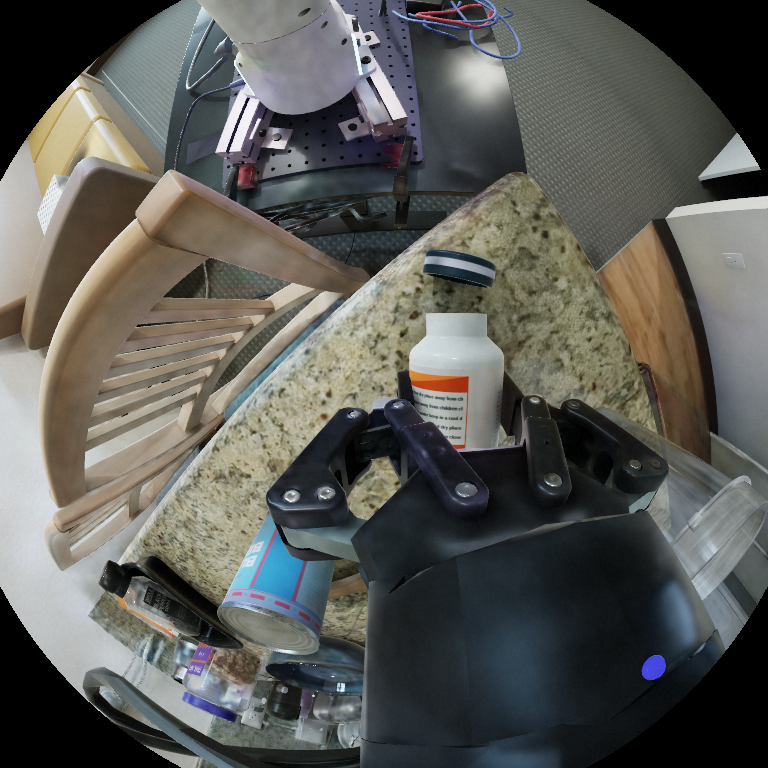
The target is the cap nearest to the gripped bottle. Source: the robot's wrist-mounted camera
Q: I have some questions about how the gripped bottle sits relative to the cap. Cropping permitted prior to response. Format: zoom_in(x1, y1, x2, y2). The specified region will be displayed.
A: zoom_in(360, 200, 610, 450)
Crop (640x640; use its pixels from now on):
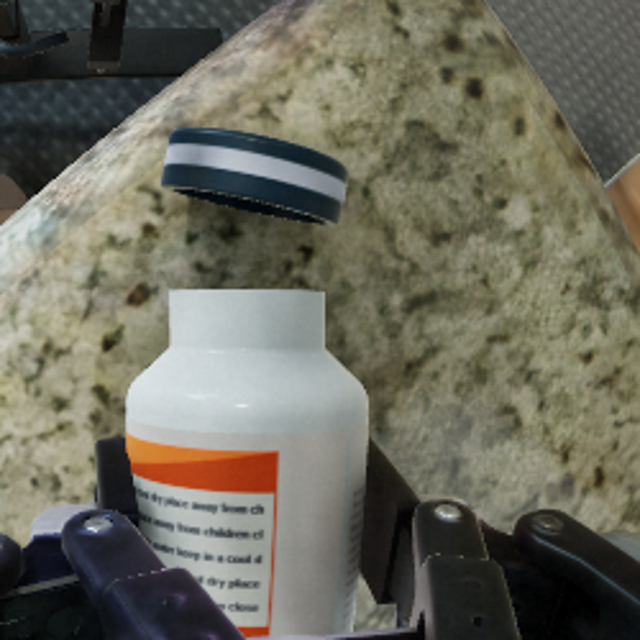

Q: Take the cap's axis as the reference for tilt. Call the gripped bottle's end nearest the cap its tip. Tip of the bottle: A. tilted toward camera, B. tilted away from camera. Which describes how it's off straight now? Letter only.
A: B

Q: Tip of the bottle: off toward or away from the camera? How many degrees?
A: Away, 4°

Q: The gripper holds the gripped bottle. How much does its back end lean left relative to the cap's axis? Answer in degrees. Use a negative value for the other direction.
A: -13

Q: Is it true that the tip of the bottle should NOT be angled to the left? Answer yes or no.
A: yes

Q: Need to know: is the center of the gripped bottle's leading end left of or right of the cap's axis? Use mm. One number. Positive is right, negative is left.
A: +3

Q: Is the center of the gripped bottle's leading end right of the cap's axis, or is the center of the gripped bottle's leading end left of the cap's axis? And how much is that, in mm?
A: Right, 3 mm
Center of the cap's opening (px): (249, 205)
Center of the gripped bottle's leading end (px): (247, 291)
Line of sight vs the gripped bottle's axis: 89 degrees
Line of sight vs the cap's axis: 86 degrees
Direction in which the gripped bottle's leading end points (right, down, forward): [-0.03, -0.98, -0.21]
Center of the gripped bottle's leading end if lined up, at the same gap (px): (233, 285)
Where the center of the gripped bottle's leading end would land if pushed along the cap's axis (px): (265, 204)
